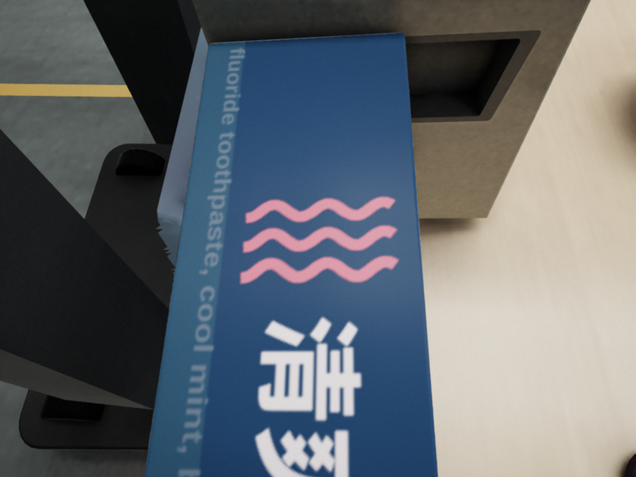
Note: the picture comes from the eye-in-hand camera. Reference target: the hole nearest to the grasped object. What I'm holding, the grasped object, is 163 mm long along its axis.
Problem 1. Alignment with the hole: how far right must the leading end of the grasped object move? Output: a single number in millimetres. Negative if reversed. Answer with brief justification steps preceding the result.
Leading end at (302, 75), hole at (408, 84)
Gap along the axis ≈ 3.3 mm
Pushed straight in, it lands at (303, 67)
Its miss has a component of 104.9 px left
Scale that way ≈ 3.35 px/mm
Offset = 104.9 / 3.35 = 31.3 mm
Final answer: 31.3

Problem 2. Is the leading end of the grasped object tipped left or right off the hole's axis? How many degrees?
left, 1 degree

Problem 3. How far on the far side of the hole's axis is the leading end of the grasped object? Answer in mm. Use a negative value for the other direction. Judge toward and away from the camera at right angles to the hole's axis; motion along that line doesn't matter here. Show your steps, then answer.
Leading end at (302, 75), hole at (408, 84)
Gap along the axis ≈ 3.3 mm
Pushed straight in, it lands at (303, 67)
Its miss has a component of 19.3 px closer to the camera
Scale that way ≈ 2.66 px/mm
Offset = 19.3 / 2.66 = 7.3 mm
Final answer: -7.3

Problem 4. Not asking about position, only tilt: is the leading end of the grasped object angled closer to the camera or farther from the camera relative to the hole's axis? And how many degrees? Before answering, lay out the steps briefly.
If it were straight, the grasped object would be seen about 42° from end-on
It's seen about 46° from end-on
Its rear end leans 46 - 42 = 4° farther from the camera, so its leading end points closer to the camera
Final answer: closer, 4 degrees
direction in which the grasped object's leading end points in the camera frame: [0.03, -0.92, 0.40]
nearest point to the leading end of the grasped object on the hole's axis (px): (408, 92)
